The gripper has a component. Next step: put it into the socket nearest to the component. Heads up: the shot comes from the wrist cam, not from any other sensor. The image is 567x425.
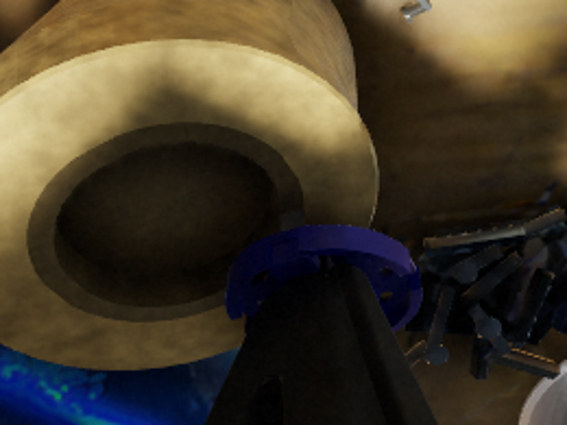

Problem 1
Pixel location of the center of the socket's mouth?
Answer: (173, 230)

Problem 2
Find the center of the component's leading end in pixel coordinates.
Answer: (323, 251)

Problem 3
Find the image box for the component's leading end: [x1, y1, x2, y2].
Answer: [279, 207, 361, 290]

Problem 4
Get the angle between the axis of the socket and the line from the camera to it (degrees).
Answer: 44

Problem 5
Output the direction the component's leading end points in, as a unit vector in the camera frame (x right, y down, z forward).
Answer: [-0.07, -0.72, 0.69]

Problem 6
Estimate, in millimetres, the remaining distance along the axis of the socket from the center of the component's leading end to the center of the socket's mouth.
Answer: 1.6 mm

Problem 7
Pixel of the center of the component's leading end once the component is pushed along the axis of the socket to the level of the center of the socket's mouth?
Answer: (320, 244)

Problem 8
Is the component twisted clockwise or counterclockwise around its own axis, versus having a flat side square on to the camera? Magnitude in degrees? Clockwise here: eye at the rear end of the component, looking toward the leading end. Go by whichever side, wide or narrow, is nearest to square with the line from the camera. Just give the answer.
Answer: 22° counterclockwise

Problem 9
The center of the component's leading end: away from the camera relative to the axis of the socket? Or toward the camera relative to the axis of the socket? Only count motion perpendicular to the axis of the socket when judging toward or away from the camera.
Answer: away

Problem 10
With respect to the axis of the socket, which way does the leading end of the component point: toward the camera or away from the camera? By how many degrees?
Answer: 7° toward

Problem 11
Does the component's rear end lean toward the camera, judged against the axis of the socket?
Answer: no

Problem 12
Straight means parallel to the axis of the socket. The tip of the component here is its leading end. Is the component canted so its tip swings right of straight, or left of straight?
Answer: Right

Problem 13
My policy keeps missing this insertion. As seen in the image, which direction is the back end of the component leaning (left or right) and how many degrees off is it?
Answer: Left, 15 degrees

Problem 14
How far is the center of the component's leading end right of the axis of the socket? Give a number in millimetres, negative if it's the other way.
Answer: 18.9
